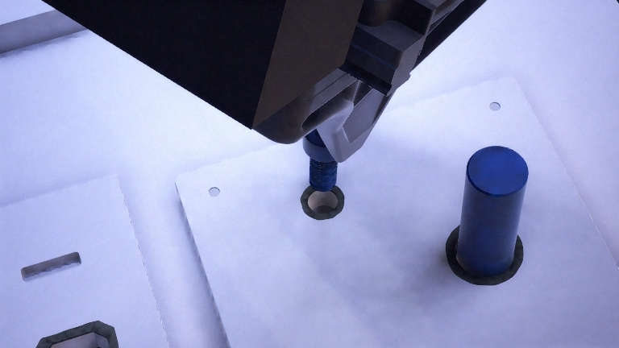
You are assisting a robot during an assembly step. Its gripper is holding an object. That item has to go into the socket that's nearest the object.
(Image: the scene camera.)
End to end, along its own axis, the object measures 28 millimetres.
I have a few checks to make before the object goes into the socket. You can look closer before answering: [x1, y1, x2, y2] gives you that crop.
[270, 100, 390, 220]
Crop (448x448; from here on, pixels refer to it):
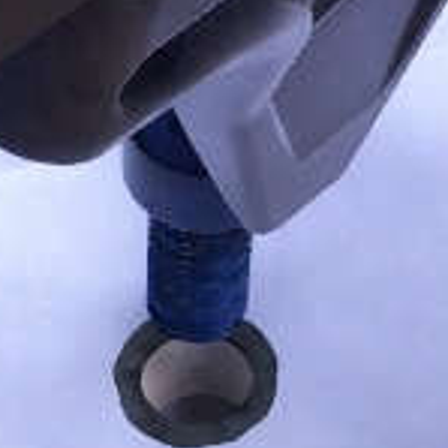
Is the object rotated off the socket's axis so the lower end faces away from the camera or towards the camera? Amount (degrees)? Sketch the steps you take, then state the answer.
Lower end at [196, 304]
10 mm back along its center line: [200, 237]
If it were straight, that would be at [192, 234]
The difference has a component of 2.7 px towards the camera
At about 10.71 px/mm, that's 2.7 / 10.71 = 0.3 mm
Its tail end leans asin(0.3 / 10) = 2° that way, so its lower end points away from the camera
Answer: 2° away
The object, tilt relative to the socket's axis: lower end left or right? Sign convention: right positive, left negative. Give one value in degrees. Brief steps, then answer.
Lower end at [196, 304]
10 mm back along its center line: [200, 237]
If it were straight, that would be at [192, 234]
The difference has a component of 7.3 px right
At about 12.88 px/mm, that's 7.3 / 12.88 = 0.6 mm
Its tail end leans asin(0.6 / 10) = 3° that way, so its lower end points left
Answer: -3
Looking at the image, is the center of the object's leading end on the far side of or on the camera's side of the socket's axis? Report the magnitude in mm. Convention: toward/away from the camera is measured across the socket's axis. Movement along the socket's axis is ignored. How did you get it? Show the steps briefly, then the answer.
Lower end at [196, 304], socket at [196, 375]
Gap along the axis ≈ 0.7 mm
Pushed straight in, it lands at [197, 309]
Its miss has a component of 65.7 px away from the camera
Scale that way ≈ 10.65 px/mm
Offset = 65.7 / 10.65 = 6.2 mm
Answer: 6.2 mm to the far side
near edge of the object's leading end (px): [199, 348]
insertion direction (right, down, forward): [0.04, 0.55, 0.84]
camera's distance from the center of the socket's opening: 37.4 cm
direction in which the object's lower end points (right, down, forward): [-0.02, 0.53, 0.85]
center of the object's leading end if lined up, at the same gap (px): [196, 370]
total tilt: 4°
